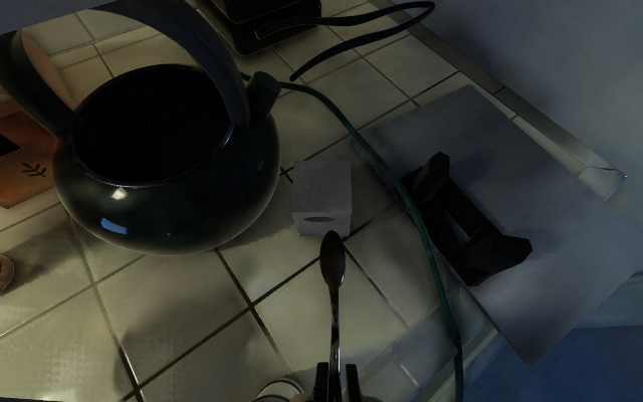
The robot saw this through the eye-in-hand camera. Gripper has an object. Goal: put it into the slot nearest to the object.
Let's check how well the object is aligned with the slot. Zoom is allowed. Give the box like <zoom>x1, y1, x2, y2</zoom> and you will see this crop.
<zoom>260, 190, 390, 320</zoom>
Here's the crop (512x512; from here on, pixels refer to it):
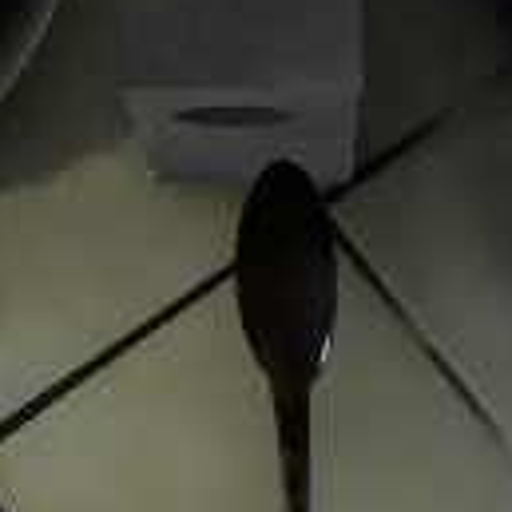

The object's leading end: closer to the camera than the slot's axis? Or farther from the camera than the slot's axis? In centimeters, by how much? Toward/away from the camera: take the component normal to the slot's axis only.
Can't tell exactly from this view: probably between 0.5 cm closer and 0.6 cm farther. I'd look again from closer, or from another side.

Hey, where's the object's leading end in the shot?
(283, 159)

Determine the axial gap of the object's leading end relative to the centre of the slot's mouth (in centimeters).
1.0 cm

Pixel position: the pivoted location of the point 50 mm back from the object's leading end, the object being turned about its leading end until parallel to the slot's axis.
(284, 377)

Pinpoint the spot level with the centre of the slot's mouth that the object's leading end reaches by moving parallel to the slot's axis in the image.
(282, 122)

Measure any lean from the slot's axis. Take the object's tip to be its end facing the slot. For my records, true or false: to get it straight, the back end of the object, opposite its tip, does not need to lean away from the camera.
False

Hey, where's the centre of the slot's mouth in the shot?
(232, 116)
